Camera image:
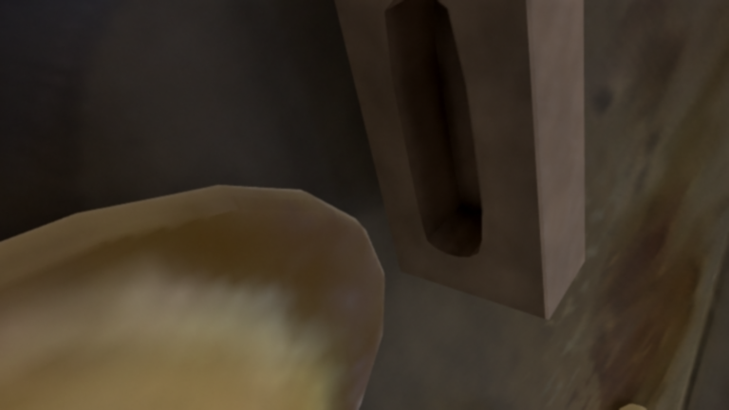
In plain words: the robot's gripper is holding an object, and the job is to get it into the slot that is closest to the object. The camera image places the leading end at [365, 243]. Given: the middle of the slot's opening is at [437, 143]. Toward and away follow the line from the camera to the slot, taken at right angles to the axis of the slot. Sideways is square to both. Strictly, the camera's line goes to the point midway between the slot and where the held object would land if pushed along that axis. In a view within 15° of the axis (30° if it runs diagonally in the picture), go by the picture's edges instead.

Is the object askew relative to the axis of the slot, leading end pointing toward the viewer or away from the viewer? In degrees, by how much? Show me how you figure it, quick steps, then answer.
If it were straight, the object would be seen about 57° from end-on
It's seen about 68° from end-on
Its back end leans 68 - 57 = 11° away from the viewer, so its leading end points toward the viewer
So: 11° toward
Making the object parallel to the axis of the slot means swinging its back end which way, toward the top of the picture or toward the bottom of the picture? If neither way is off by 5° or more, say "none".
none
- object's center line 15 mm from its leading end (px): [282, 325]
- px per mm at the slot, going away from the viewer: 4.9
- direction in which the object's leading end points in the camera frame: [0.66, -0.62, 0.43]
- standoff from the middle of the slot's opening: 19.8 mm
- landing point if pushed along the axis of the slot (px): [444, 167]
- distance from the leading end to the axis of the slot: 4.1 mm
